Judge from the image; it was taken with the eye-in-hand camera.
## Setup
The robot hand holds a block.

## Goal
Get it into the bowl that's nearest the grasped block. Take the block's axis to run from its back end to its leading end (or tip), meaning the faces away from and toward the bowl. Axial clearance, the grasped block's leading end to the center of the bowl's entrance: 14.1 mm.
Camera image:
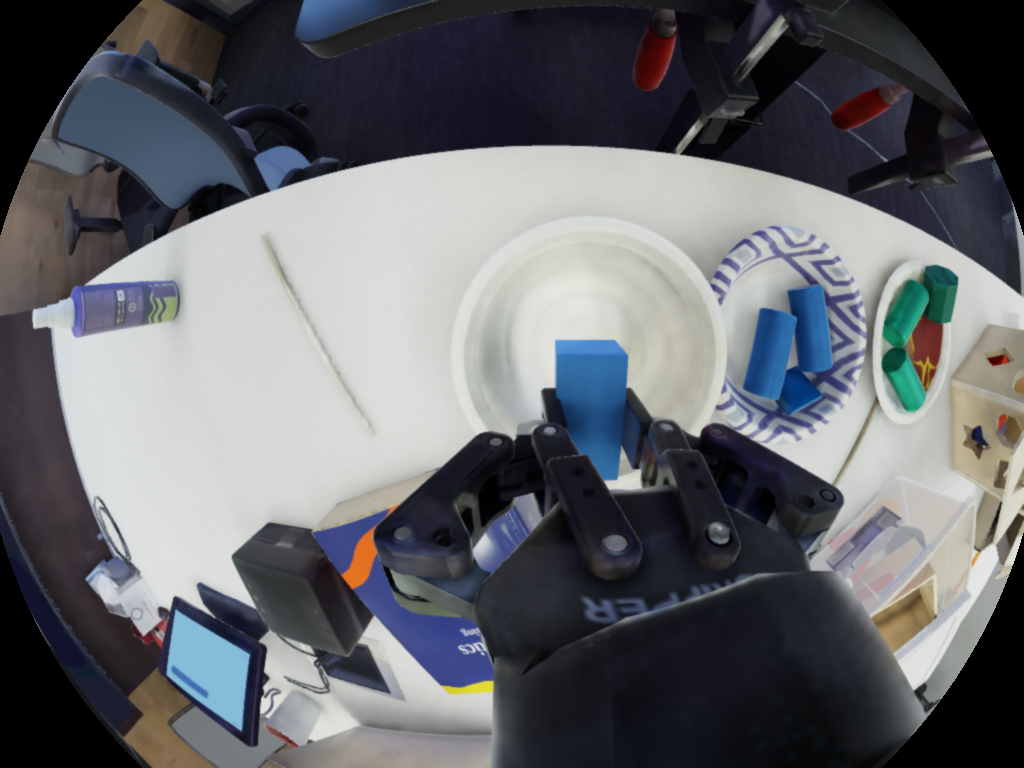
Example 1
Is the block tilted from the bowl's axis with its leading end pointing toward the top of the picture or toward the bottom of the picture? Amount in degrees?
Up, 6 deg
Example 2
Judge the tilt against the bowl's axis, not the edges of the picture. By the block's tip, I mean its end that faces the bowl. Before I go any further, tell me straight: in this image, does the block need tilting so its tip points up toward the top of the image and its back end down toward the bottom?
No
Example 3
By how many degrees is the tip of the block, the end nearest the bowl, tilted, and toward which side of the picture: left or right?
3° to the left
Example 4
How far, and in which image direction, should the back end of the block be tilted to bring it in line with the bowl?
3° to the left
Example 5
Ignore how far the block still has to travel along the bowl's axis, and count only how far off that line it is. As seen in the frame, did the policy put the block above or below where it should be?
Below
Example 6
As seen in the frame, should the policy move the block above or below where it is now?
Above
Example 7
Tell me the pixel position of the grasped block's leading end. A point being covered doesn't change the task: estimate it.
[583, 398]
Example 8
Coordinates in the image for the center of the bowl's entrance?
[592, 361]
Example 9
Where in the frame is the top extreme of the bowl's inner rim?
[593, 229]
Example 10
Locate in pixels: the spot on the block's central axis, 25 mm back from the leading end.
[589, 418]
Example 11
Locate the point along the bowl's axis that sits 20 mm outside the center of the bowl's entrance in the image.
[595, 368]
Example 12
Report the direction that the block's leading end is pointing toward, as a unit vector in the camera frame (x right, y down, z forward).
[0.09, -0.32, 0.94]
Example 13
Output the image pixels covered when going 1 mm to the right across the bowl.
1.9
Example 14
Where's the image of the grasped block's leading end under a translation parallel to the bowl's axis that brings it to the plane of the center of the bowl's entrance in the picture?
[582, 391]
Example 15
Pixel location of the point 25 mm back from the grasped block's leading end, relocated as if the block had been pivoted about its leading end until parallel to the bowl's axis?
[586, 412]
